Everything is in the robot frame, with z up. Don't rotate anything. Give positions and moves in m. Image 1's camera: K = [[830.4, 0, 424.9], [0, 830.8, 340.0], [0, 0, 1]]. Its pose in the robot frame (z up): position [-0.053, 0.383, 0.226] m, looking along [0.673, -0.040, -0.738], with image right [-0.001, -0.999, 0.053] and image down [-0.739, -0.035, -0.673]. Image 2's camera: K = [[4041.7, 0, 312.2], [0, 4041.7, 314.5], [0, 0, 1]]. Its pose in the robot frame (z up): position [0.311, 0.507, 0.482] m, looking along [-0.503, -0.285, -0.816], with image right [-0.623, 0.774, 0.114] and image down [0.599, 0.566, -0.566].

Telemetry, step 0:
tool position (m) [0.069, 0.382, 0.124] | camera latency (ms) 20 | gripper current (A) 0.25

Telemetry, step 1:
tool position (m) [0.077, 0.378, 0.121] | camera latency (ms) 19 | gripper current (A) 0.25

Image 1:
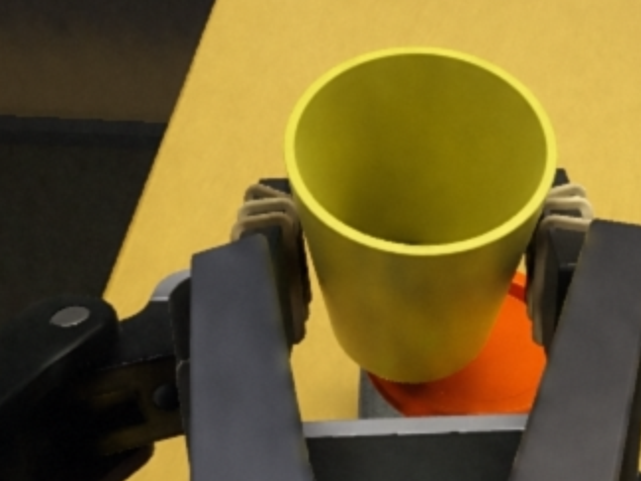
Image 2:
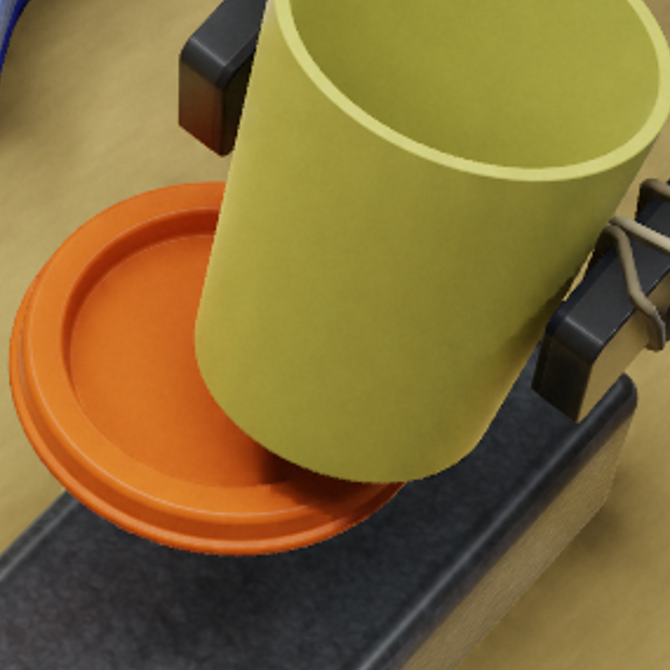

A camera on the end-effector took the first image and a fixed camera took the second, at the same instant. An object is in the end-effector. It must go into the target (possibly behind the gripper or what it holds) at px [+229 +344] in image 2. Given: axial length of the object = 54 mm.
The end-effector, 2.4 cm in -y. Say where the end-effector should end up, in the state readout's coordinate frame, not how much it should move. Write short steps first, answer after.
Now at [0.077, 0.378, 0.121]
Move by [0.000, -0.024, 0.000]
x: 0.077 + 0.000 = 0.077
y: 0.378 - 0.024 = 0.354
z: 0.121 + 0.000 = 0.121
Answer: [0.077, 0.354, 0.121]
